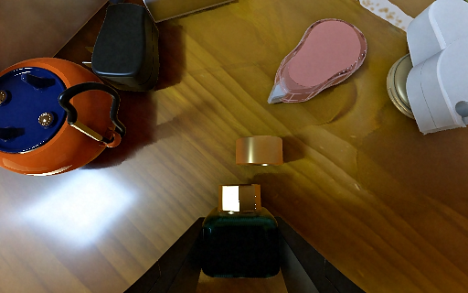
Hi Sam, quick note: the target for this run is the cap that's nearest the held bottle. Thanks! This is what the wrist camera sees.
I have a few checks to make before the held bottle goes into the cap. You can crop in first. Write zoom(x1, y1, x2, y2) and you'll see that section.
zoom(180, 140, 330, 290)
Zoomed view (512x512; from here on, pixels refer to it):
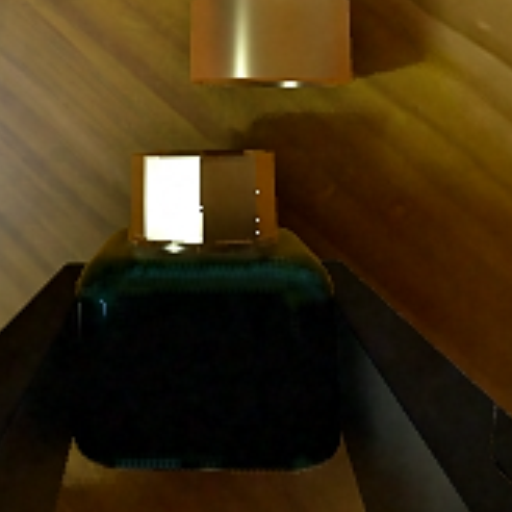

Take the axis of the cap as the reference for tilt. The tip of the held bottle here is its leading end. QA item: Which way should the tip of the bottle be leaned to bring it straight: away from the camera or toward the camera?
The tip should be leaned 3° toward the camera.

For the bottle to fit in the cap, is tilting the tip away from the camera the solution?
No
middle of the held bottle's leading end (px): (202, 151)
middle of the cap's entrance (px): (269, 84)
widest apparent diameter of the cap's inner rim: 142 px
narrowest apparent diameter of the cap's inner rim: 6 px
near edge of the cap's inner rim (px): (273, 81)
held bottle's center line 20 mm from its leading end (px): (203, 269)
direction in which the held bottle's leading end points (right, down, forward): [-0.01, -0.98, 0.20]
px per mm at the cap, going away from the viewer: 0.4
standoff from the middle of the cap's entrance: 12.4 mm
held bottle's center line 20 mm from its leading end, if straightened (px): (201, 267)
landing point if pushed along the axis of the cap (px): (202, 82)
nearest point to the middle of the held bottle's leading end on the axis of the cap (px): (269, 150)
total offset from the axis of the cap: 13.8 mm
